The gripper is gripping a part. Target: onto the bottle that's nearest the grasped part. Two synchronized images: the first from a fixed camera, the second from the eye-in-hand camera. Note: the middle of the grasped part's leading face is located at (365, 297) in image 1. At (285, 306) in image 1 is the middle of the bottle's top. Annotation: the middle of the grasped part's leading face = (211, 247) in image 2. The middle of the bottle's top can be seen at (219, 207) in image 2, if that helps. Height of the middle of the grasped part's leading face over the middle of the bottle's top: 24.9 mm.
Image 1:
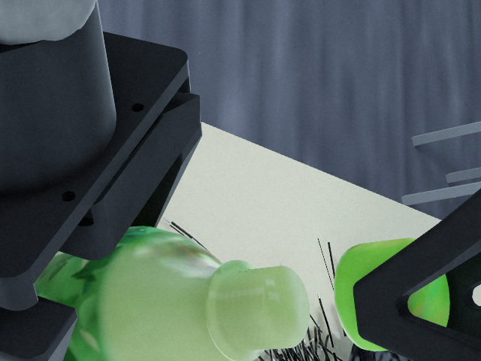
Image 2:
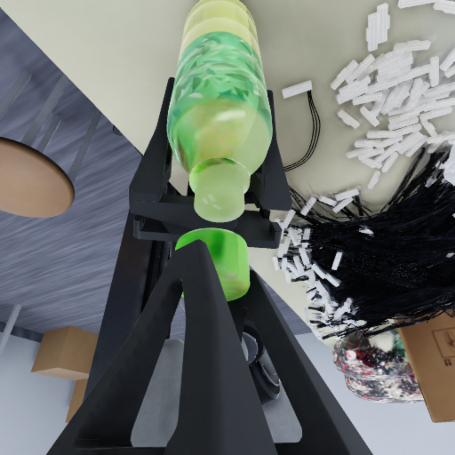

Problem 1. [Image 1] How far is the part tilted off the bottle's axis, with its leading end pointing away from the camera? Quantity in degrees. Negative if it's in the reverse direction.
+1.3
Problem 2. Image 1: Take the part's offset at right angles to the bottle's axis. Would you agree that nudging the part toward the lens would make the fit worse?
No
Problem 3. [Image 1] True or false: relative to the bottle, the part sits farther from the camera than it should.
True
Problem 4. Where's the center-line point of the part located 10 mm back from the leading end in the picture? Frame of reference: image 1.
(395, 293)
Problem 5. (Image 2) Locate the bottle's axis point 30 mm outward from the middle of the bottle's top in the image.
(218, 262)
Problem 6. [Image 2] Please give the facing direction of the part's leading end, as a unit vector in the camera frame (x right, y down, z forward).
[-0.01, -0.82, 0.57]
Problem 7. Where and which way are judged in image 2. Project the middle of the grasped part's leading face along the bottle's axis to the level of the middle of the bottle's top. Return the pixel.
(213, 202)
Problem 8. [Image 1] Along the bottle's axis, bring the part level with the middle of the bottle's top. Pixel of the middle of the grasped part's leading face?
(294, 305)
